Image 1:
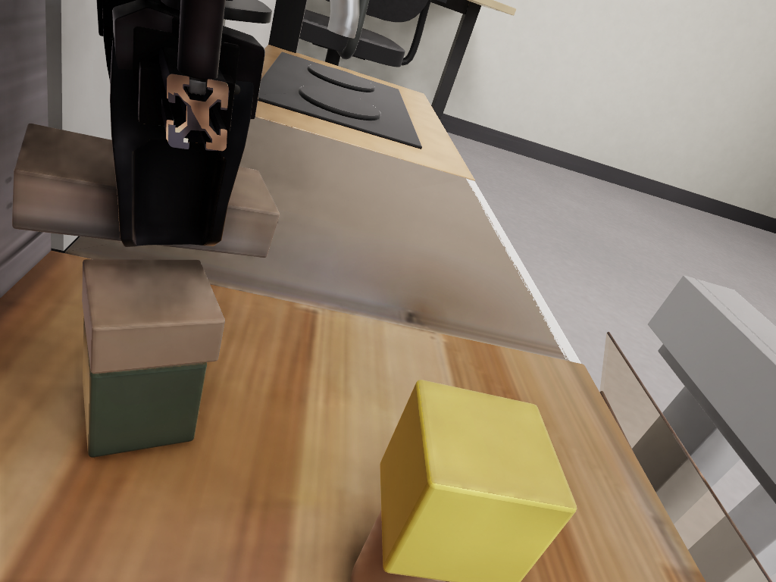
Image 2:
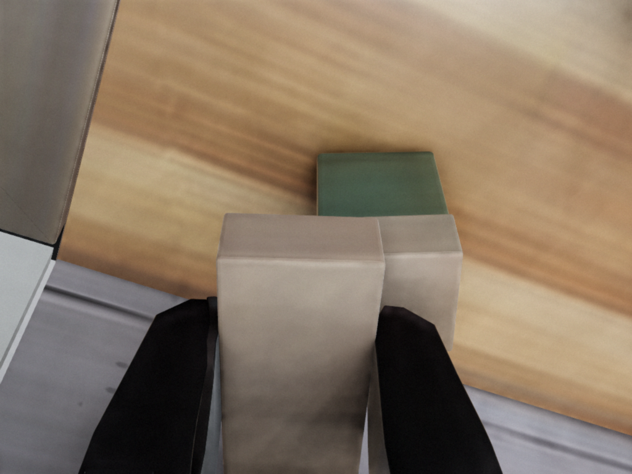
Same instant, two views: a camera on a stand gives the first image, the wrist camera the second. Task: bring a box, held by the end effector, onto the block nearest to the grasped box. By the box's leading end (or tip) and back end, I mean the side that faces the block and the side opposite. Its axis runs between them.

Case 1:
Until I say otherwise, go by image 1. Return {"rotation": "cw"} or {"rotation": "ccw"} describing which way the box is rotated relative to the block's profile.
{"rotation": "cw"}

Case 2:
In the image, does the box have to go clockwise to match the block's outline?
No.

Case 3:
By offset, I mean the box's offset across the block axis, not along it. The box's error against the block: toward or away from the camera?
Away

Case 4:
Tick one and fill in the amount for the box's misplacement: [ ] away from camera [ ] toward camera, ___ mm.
Away from camera, 20 mm

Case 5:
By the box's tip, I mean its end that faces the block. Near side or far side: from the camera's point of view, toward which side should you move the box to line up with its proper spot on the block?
Near side

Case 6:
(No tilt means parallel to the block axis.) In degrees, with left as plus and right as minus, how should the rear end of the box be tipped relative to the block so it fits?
+4.0°

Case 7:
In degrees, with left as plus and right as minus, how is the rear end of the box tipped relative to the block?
-4.0°

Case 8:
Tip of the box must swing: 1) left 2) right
2

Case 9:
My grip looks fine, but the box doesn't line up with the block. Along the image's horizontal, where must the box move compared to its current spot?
To the right of it.
